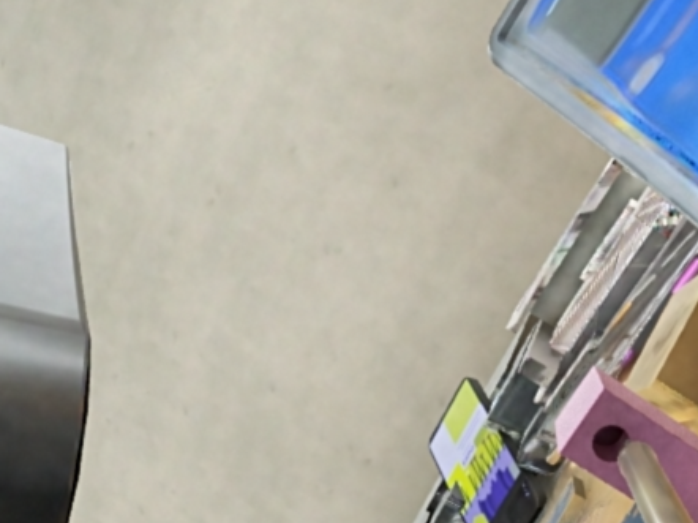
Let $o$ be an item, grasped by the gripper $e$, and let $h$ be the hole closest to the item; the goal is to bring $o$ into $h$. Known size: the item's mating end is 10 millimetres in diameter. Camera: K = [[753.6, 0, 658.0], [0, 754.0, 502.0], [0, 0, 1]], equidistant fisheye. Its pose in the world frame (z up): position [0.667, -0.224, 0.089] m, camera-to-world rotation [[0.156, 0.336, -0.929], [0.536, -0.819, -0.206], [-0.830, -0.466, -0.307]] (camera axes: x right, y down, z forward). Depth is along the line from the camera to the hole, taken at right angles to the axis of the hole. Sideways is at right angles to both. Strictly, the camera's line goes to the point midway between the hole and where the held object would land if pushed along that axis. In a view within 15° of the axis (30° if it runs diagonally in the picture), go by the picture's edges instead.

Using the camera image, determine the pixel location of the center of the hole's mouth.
(611, 443)
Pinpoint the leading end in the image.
(626, 440)
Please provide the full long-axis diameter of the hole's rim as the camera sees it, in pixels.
39 px
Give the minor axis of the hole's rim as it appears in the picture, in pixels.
37 px
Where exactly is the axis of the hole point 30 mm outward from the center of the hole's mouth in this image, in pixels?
(622, 475)
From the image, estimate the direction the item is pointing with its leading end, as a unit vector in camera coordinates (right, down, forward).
[-0.19, -0.38, 0.90]
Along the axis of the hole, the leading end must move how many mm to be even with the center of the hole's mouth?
2.5 mm
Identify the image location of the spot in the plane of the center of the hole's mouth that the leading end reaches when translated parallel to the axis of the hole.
(625, 437)
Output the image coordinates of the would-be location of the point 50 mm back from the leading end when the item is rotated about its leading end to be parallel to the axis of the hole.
(652, 497)
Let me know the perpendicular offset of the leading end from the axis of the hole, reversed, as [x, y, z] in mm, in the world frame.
[0.0, -3.6, 2.7]
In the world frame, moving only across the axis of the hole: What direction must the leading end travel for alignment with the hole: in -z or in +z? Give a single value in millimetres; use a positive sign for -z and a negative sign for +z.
-2.7
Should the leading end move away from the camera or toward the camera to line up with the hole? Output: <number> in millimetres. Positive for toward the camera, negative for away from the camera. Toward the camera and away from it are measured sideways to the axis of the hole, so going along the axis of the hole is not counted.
0.0
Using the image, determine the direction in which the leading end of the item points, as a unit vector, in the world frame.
[-1.00, 0.02, 0.06]
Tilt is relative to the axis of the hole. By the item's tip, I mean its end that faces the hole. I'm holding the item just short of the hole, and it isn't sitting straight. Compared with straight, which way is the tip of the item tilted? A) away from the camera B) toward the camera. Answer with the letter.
B
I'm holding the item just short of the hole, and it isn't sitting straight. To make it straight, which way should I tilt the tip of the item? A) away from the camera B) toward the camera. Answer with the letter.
A
